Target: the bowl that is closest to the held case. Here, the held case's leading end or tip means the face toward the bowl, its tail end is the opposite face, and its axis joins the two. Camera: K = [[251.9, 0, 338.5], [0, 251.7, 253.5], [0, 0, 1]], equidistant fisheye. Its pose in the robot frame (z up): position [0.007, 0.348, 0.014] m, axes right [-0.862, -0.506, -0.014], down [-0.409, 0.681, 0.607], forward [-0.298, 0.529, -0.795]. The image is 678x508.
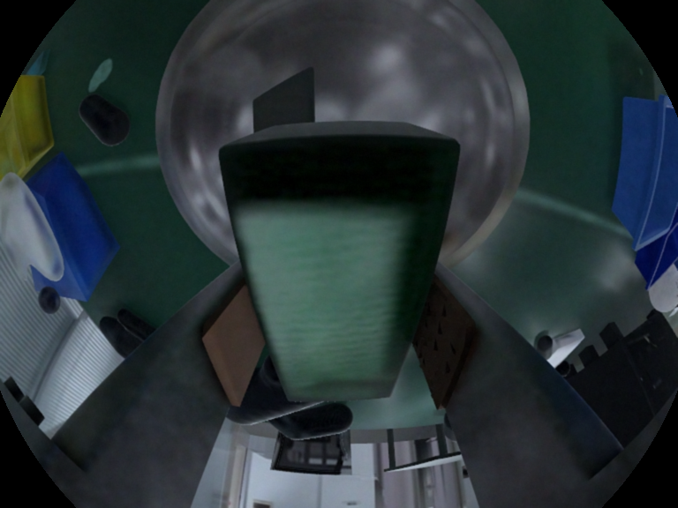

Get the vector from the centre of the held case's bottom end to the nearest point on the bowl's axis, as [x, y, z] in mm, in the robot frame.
[15.8, -28.6, 0.0]
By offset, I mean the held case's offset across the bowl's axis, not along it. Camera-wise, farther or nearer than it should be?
Farther
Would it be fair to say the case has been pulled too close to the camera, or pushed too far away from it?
pushed
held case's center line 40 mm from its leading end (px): [338, 331]
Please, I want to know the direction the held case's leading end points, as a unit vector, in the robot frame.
[-0.03, 0.06, -1.00]
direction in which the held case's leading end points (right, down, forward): [0.01, -0.55, 0.83]
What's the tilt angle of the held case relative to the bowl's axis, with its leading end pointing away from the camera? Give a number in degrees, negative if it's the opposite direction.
4
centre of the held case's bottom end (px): [339, 252]
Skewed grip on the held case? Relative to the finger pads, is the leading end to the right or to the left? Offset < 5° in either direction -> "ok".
ok
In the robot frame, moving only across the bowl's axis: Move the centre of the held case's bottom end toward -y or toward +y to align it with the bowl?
-y
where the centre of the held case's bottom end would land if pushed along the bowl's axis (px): [340, 218]
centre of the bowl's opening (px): [342, 154]
